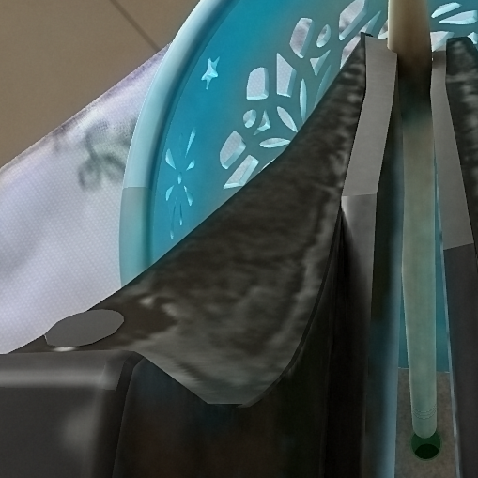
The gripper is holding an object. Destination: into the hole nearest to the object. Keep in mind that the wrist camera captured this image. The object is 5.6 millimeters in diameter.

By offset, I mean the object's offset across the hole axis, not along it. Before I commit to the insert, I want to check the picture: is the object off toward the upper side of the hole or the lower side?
It's off toward the upper side in the picture.
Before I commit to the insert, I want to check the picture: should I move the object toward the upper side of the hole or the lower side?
Move it toward the lower side in the picture.
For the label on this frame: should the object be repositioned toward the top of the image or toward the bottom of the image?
Bottom
